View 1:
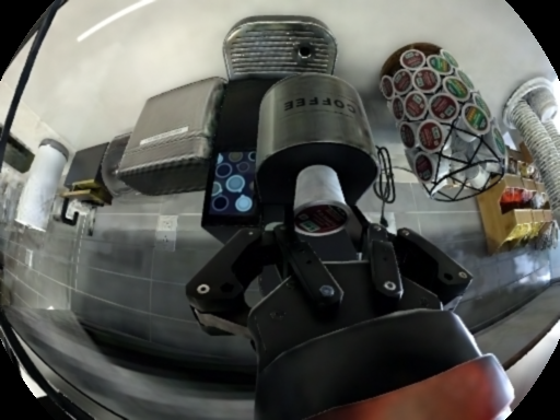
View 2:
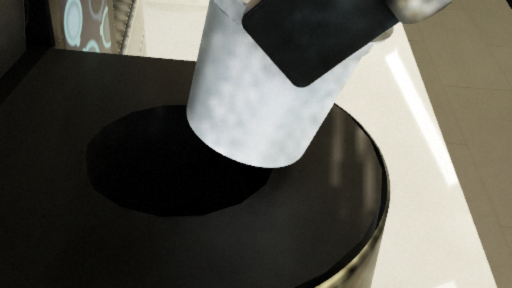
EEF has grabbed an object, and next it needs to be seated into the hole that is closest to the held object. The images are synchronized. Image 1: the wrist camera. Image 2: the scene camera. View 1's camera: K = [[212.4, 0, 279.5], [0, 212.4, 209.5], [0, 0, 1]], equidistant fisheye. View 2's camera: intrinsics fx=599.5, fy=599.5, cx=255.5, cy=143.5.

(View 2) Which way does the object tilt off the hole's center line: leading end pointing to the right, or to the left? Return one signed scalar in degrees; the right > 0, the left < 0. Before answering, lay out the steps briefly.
Leading end at x=244, y=131
20 mm back along its center line: x=267, y=73
If it were straight, that would be at x=247, y=70
The difference has a component of 19.9 px to the right
At about 3.66 px/mm, that's 19.9 / 3.66 = 5.4 mm
Its tail end leans asin(5.4 / 20) = 16° that way, so its leading end points to the left
=> -16
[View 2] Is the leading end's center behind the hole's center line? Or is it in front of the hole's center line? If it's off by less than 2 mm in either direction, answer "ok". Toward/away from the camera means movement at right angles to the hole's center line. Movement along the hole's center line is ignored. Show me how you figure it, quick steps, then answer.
View 2: leading end at x=244, y=131, hole at x=181, y=154
View 1: leading end at x=316, y=178, hole at x=316, y=179
Let g be the gap along the axis, d the offset away from view 2's camera, and s the offset to the right in view 2
s ≈ 18.4 mm
In view 2 it looks 6.0 mm out along the axis: 0.81 g + 0.59 d - 0.04 s = 6.0
In view 1 it looks 0.3 mm across the axis (right is positive): -1.0 d + 0.05 s = 0.3
Solving: g = 7.9 mm, d = 0.6 mm
=> ok
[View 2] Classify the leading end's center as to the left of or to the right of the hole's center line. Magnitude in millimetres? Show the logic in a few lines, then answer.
Leading end at x=244, y=131, hole at x=181, y=154
Gap along the axis ≈ 7.8 mm
Pushed straight in, it lands at x=243, y=153
Its miss has a component of 61.9 px to the right
Scale that way ≈ 3.38 px/mm
Offset = 61.9 / 3.38 = 18.3 mm
=> 18.3 mm right
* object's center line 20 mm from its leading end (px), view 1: x=318, y=195
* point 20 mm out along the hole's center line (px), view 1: x=318, y=198
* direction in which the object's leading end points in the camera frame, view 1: [0.04, -0.82, 0.58]
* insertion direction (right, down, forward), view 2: [-0.05, 0.82, 0.57]
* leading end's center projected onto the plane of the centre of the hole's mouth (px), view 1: x=316, y=170
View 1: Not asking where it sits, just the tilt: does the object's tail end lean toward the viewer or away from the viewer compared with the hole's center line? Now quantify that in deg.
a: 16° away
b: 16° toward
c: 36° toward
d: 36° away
b
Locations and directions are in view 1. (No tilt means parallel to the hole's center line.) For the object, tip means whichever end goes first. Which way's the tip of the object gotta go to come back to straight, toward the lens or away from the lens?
Toward
